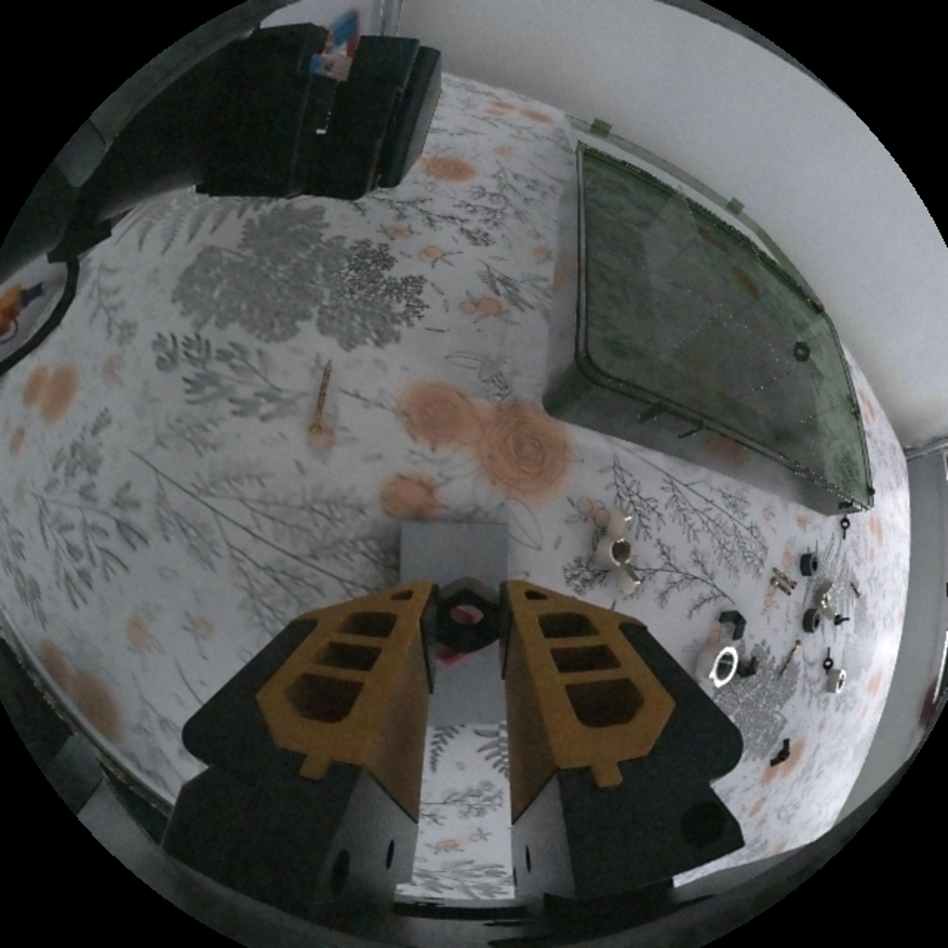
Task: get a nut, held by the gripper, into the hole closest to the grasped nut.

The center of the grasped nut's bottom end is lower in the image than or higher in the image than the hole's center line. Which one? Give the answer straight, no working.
Higher
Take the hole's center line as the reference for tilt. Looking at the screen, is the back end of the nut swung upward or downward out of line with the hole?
downward
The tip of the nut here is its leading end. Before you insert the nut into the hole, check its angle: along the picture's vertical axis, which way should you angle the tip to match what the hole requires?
Down
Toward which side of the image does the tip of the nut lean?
Right
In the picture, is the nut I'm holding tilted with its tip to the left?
No
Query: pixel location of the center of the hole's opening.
(448, 634)
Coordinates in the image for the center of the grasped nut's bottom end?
(466, 607)
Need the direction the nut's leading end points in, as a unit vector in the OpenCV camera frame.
[0.01, -0.08, 1.00]
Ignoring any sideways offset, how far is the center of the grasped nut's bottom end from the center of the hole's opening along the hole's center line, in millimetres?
Hard to tell from nearly end-on: probably 24 to 39 mm. A side view would help.
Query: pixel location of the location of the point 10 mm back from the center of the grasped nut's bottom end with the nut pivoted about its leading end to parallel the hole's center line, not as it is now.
(474, 612)
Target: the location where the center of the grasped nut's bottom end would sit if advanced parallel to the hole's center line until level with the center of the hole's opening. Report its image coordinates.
(450, 594)
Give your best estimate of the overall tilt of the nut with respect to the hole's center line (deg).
21°
